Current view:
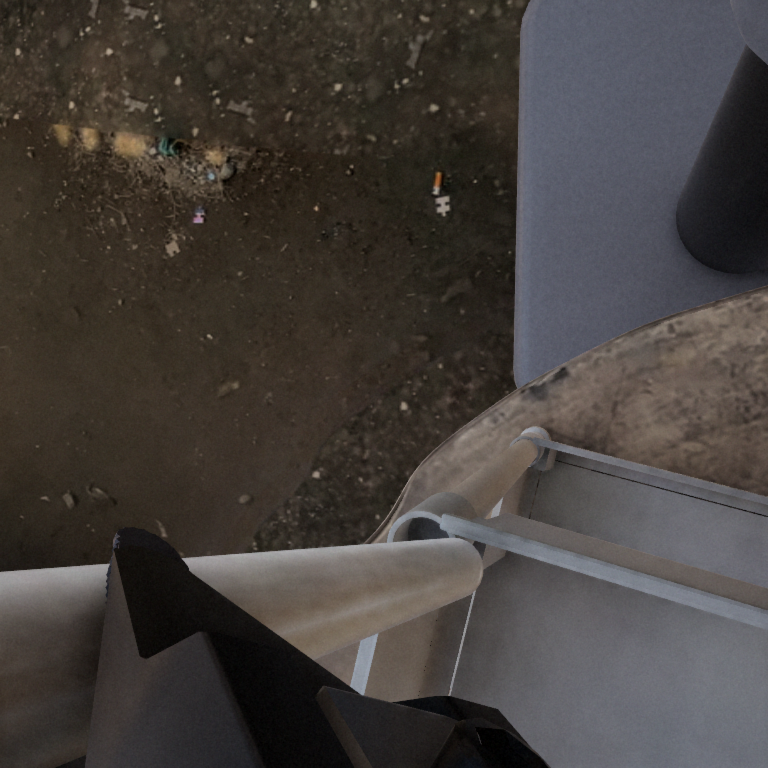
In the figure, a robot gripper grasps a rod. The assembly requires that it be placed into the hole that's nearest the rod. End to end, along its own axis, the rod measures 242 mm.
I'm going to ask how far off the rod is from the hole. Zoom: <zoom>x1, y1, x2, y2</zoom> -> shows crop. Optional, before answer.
<zoom>340, 440, 600, 700</zoom>
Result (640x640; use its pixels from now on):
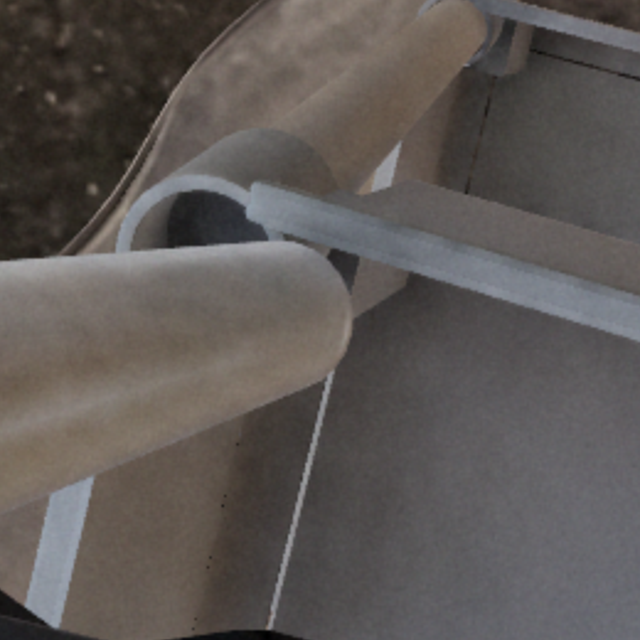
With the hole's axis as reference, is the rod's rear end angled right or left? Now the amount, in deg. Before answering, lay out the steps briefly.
Leading end at (282, 314)
50 mm back along its center line: (112, 355)
If it were straight, that would be at (143, 492)
The difference has a component of 34.8 px left
At about 13.54 px/mm, that's 34.8 / 13.54 = 2.6 mm
Its rear end leans asin(2.6 / 50) = 3° that way, so its leading end points right
Final answer: left, 3°
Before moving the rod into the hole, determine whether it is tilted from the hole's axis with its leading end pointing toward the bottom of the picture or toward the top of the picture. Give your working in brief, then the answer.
Leading end at (282, 314)
50 mm back along its center line: (112, 355)
If it were straight, that would be at (143, 492)
The difference has a component of 129.5 px toward the top of the picture
At about 14.01 px/mm, that's 129.5 / 14.01 = 9.2 mm
Its rear end leans asin(9.2 / 50) = 11° that way, so its leading end points toward the bottom of the picture
Final answer: down
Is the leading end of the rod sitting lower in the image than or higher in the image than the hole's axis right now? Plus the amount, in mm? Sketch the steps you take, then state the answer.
Leading end at (282, 314), hole at (201, 265)
Gap along the axis ≈ 2.8 mm
Pushed straight in, it lands at (287, 307)
Its miss has a component of 36.4 px toward the bottom of the picture
Scale that way ≈ 9.97 px/mm
Offset = 36.4 / 9.97 = 3.7 mm
Final answer: lower, 3.7 mm
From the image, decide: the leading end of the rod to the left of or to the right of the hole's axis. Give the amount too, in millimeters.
right, 8.8 mm
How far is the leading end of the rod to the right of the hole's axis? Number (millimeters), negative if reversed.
+8.8
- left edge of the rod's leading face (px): (212, 309)
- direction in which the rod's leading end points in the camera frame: [0.33, 0.18, 0.93]
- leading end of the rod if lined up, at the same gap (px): (194, 271)
